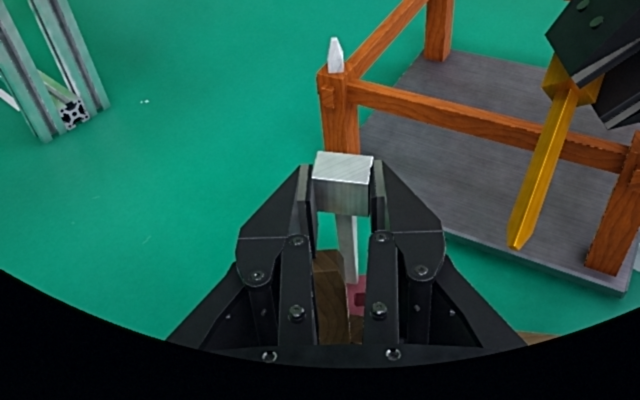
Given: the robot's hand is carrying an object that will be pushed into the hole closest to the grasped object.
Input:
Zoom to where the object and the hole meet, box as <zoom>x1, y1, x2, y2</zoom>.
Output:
<zoom>310, 220, 410, 320</zoom>
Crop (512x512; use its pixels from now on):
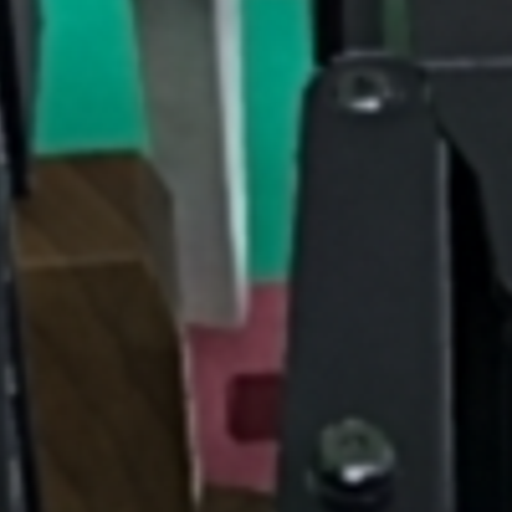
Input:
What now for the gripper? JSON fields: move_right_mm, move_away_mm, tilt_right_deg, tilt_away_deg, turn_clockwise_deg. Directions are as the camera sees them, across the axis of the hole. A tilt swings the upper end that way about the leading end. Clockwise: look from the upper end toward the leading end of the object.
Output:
{"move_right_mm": 6.0, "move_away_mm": -5.0, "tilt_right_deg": 0, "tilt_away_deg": 10, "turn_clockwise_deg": -12}
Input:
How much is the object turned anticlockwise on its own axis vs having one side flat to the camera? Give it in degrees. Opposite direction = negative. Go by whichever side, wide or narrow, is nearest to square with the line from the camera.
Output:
-13
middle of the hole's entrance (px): (279, 405)
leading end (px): (207, 313)
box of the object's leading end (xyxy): [169, 294, 246, 333]
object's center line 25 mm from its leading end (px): (198, 177)
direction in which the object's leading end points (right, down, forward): [0.08, 0.57, 0.81]
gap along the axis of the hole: 8 mm
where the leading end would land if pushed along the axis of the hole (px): (211, 364)
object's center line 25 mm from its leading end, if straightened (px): (194, 137)
